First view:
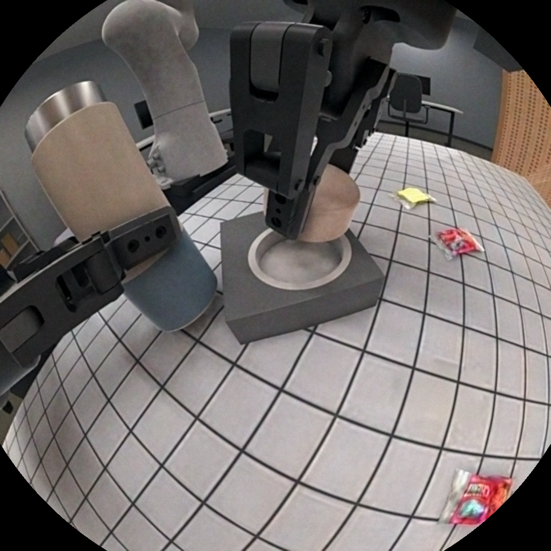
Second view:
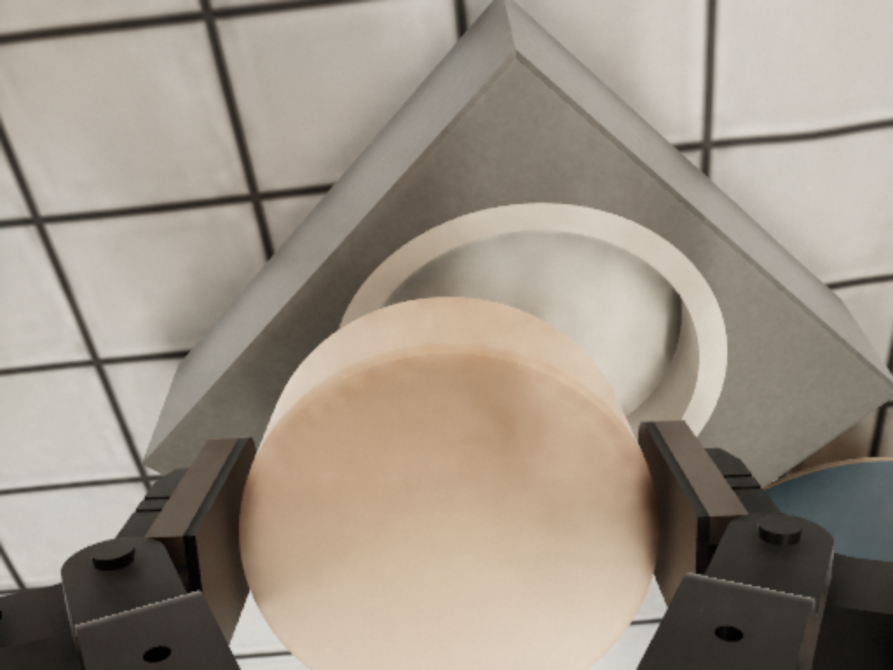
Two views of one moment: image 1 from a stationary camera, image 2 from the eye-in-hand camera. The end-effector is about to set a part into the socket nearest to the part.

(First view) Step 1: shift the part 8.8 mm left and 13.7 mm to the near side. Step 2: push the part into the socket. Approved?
No. Swing the part's rear end 13.1° left and 8.9° to the far side, pivoting on its leading end. Then make that move, and slide it straight in.
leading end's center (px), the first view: (307, 209)
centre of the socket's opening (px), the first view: (299, 248)
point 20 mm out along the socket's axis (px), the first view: (296, 226)
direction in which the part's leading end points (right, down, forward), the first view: [-0.07, 0.55, 0.83]
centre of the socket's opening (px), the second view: (528, 380)
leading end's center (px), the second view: (448, 469)
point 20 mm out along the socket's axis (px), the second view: (538, 448)
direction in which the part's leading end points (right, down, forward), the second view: [-0.01, -0.33, 0.94]
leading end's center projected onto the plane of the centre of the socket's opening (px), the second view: (446, 383)
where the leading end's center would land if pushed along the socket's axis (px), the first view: (309, 236)
